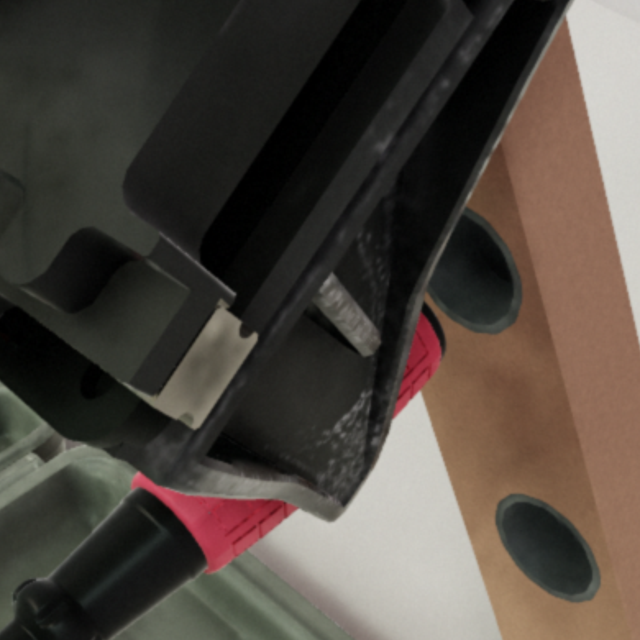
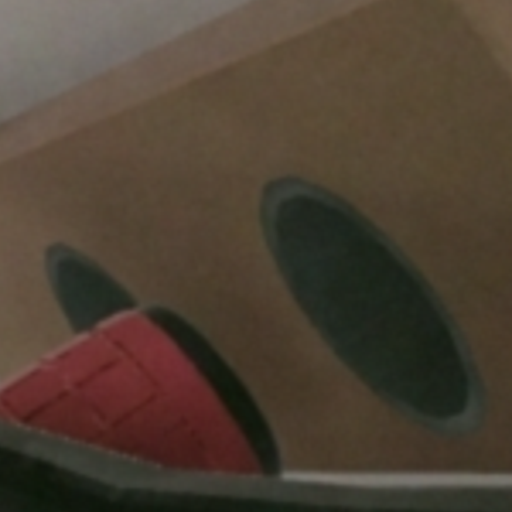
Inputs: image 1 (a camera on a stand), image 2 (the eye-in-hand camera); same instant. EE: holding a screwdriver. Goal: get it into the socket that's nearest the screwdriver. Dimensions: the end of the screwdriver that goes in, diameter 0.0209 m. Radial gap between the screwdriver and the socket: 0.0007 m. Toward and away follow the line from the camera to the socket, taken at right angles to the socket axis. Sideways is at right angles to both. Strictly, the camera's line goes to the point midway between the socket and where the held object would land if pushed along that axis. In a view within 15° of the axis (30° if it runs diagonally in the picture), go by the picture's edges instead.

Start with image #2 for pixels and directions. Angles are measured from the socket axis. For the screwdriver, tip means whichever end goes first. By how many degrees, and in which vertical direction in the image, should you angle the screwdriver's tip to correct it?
2.1° up
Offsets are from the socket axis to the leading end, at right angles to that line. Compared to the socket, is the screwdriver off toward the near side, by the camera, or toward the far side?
Toward the far side, 3 mm.
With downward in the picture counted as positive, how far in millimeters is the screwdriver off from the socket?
-2 mm
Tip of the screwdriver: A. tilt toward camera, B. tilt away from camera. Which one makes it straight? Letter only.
B
